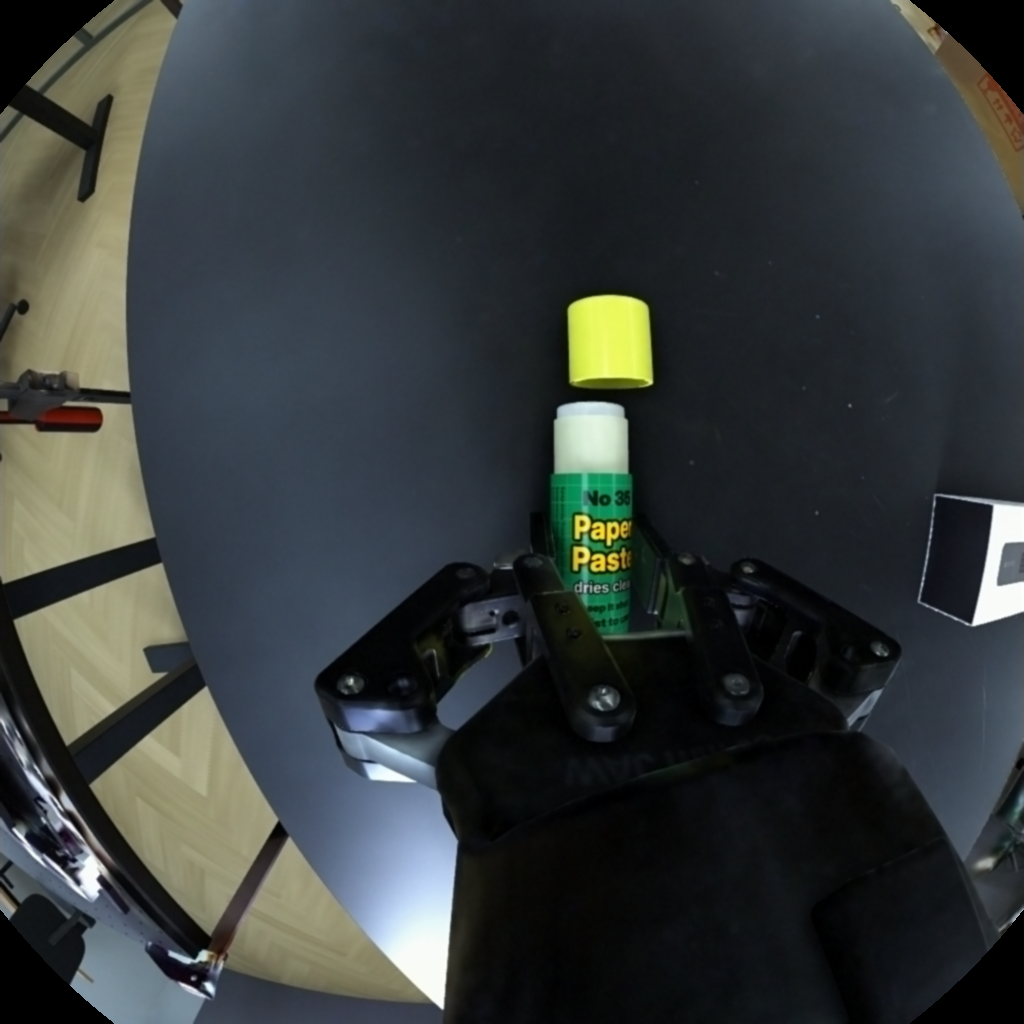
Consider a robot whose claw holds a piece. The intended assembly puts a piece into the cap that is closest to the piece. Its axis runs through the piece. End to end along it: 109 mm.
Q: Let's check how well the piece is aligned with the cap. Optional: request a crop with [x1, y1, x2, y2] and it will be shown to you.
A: [400, 350, 800, 750]
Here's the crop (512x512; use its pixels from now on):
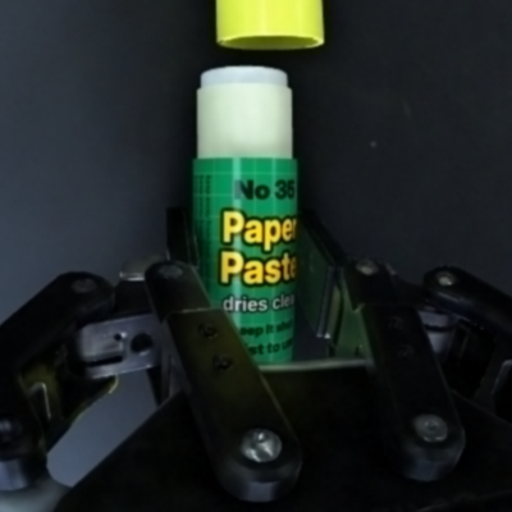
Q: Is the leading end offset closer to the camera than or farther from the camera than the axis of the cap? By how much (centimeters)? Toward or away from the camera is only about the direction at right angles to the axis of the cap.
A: Hard to tell from this view: somewhere between 0.50 cm closer and 0.60 cm farther. A closer look or another angle would help.
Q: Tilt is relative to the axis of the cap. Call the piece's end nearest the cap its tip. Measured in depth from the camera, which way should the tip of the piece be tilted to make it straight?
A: Toward the camera
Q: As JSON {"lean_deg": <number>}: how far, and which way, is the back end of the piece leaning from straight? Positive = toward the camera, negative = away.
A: {"lean_deg": 5}
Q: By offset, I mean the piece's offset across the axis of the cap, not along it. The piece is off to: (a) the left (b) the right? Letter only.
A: a
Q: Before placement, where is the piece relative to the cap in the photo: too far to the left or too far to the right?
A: It's too far to the left.
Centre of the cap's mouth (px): [270, 42]
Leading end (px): [243, 73]
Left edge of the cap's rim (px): [221, 43]
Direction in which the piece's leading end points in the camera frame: [0.00, -1.00, -0.05]
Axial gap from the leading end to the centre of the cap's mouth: 0.87 cm
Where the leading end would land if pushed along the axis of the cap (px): [243, 44]
